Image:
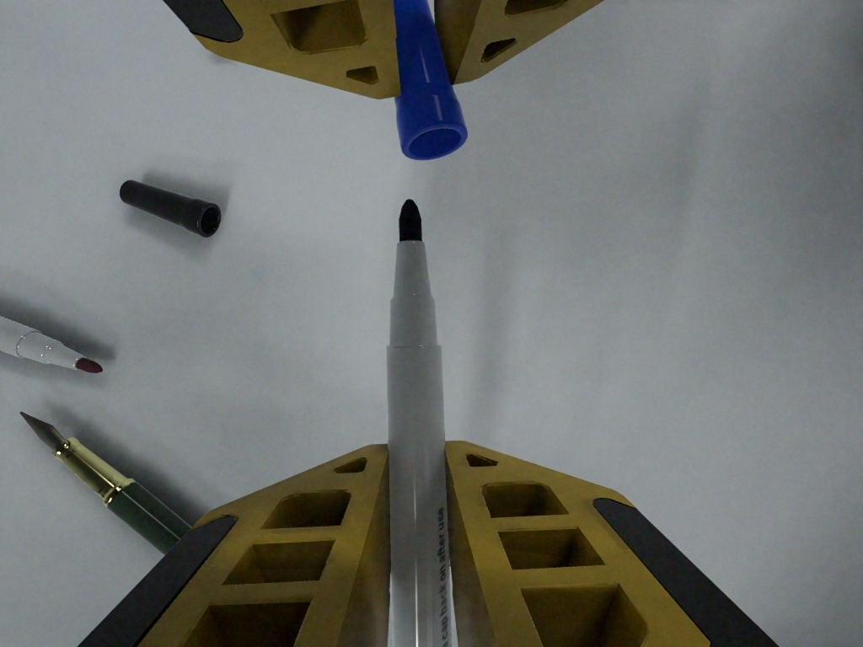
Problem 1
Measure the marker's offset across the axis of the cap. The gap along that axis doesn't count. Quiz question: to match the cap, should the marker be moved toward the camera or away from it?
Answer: Away from it
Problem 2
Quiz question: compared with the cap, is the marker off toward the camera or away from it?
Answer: Toward it
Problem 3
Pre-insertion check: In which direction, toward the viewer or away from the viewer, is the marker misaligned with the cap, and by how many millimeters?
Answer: Toward the viewer, 1 mm
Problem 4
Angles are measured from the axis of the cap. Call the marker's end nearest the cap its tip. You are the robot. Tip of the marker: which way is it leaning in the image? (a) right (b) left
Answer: a
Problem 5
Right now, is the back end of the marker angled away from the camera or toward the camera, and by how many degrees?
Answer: Away from the camera, 6.1 degrees
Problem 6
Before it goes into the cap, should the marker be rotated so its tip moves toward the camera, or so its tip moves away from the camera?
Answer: It should be rotated so its tip moves away from the camera.
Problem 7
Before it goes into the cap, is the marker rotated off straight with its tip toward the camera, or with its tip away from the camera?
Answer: It's rotated with its tip toward the camera.
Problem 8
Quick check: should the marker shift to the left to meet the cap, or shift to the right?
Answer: It should shift to the right.
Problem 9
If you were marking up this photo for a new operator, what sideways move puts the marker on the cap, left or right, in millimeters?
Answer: Right, 7 mm
